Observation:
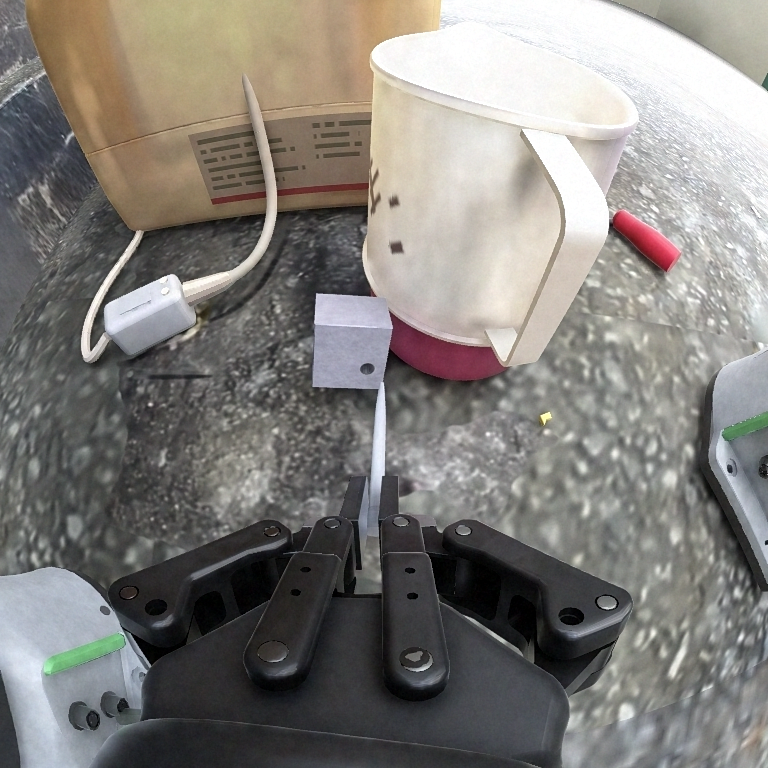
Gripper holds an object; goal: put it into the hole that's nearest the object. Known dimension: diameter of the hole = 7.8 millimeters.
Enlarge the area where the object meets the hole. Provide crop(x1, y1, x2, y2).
crop(330, 330, 430, 430)
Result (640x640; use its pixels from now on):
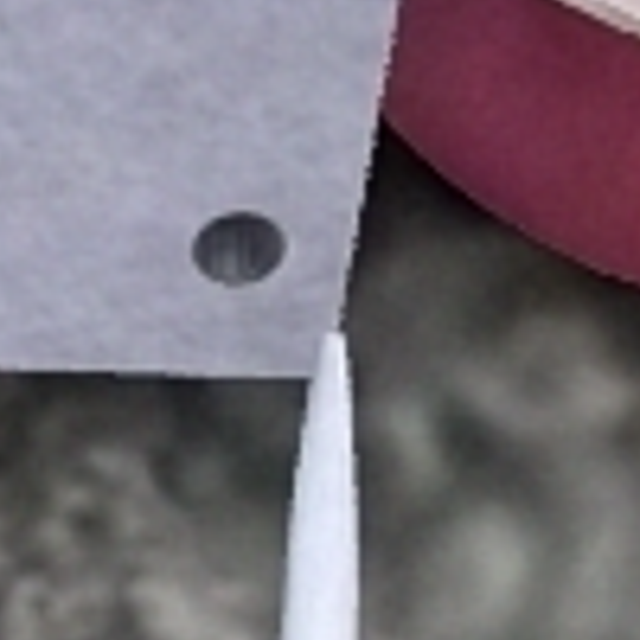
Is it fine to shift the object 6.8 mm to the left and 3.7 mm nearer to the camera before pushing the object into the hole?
No. Swing the object's back end 8° to the right and 2° nearer to the camera, pivoting on its leading end. Then make that move, and guide it straight in.
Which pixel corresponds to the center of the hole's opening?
(239, 248)
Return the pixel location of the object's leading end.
(331, 342)
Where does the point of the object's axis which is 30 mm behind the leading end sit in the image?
(319, 608)
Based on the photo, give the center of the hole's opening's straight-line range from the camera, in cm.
22.2 cm
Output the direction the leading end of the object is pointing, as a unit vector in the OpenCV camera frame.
[0.03, -0.69, 0.72]
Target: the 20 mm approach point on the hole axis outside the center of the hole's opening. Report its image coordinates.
(259, 400)
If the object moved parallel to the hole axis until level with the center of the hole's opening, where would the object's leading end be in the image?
(319, 269)
